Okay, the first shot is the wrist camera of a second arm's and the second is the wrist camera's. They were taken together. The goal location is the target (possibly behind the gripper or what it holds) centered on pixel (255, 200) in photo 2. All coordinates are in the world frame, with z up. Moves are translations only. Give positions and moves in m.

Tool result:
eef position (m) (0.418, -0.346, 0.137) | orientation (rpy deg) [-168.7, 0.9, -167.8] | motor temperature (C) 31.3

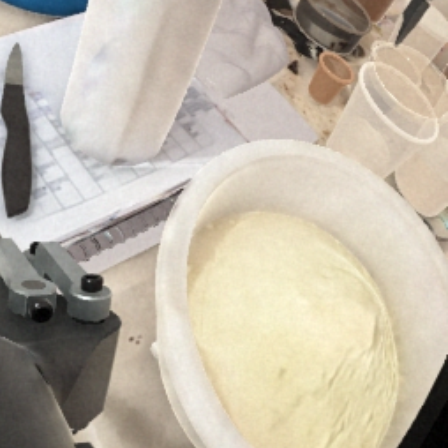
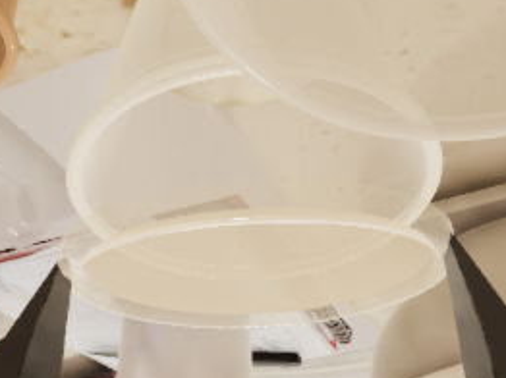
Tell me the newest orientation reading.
[-168.7, 0.9, -167.8]
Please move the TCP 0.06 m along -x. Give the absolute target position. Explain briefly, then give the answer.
Now at (0.418, -0.346, 0.137)
Move by (-0.060, 0.000, 0.000)
x: 0.418 - 0.060 = 0.358
y: -0.346 + 0.000 = -0.346
z: 0.137 + 0.000 = 0.137
=> (0.358, -0.346, 0.137)
